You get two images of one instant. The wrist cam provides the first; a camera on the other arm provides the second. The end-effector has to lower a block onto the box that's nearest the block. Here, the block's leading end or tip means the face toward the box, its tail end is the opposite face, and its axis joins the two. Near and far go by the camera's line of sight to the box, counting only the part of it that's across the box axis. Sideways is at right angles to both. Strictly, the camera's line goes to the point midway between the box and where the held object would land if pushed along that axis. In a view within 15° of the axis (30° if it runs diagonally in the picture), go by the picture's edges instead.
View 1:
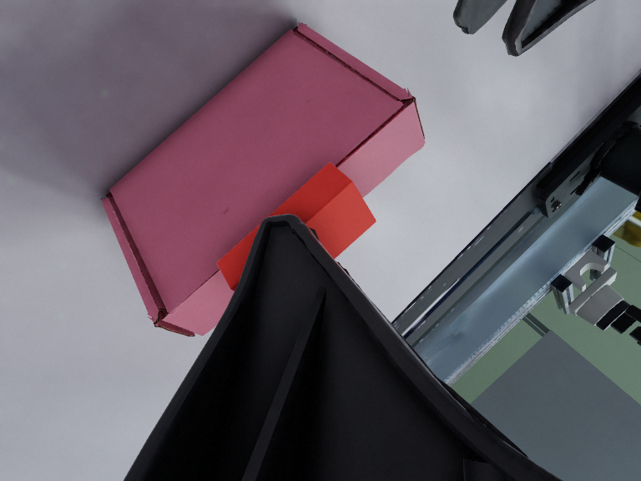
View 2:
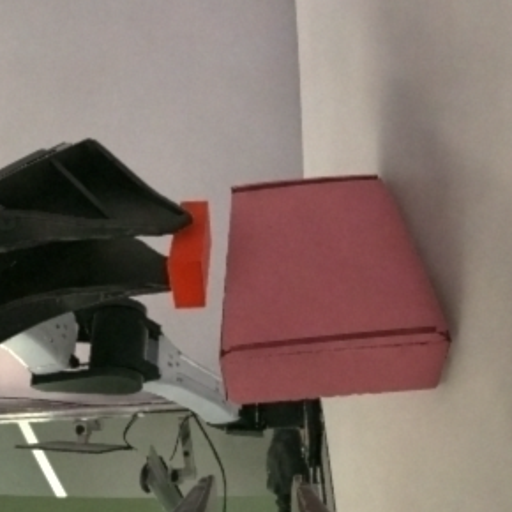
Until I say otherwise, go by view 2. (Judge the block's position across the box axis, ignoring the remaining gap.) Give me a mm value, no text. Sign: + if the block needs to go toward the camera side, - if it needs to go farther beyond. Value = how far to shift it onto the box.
-4.2

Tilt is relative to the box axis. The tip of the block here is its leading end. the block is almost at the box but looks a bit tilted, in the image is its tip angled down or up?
its tip is angled down.

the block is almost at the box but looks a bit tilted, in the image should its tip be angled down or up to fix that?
its tip should be angled up.

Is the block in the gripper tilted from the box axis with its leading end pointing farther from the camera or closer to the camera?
Farther

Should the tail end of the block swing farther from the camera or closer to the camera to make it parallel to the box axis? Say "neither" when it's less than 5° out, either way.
neither

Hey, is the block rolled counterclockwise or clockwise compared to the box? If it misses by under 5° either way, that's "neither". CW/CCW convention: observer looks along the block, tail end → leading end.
neither
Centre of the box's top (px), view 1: [302, 225]
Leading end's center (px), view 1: [290, 230]
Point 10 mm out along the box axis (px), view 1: [315, 241]
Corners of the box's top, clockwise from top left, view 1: [159, 321], [414, 96], [426, 141], [204, 338]
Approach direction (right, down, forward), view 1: [-0.53, -0.61, 0.59]
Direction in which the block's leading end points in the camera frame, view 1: [-0.51, -0.57, 0.64]
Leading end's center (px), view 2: [206, 250]
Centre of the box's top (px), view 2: [229, 276]
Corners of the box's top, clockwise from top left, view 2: [230, 189], [235, 228], [227, 404], [219, 359]
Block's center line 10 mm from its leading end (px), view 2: [184, 251]
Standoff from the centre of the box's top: 8.7 mm
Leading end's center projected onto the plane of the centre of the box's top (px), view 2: [226, 249]
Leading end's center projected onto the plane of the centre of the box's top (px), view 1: [279, 216]
